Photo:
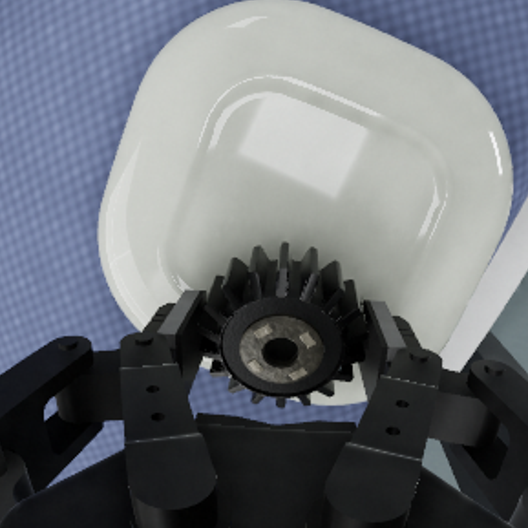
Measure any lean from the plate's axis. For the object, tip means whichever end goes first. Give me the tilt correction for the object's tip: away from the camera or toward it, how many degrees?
Away from the camera, 10.0°
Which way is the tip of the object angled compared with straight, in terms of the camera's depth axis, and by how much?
Toward the camera, 10.0°
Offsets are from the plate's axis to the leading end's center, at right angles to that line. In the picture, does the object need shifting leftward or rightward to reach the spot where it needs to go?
It needs shifting rightward.
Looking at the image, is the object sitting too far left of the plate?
Yes
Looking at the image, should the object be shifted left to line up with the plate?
No
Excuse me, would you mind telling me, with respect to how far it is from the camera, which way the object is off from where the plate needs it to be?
Too far from the camera
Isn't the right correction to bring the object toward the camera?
Yes
